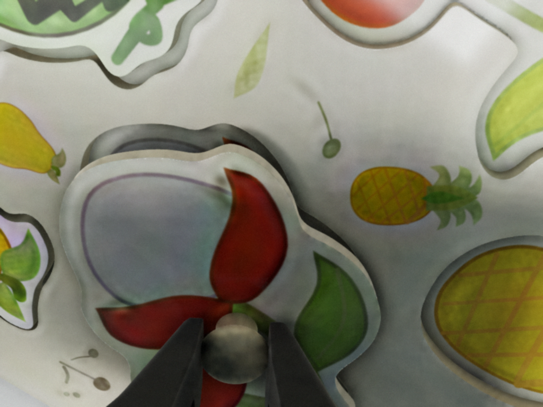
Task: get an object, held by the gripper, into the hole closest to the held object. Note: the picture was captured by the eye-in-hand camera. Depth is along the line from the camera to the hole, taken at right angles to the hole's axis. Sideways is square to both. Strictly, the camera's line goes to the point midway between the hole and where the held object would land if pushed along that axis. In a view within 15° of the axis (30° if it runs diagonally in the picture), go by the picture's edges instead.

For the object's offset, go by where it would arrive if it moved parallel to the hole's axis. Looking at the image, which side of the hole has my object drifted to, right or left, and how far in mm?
Right, 3.0 mm
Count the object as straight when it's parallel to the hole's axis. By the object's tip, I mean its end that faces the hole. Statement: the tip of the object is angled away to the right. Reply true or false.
false
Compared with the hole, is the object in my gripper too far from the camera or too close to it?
It's too close to the camera.
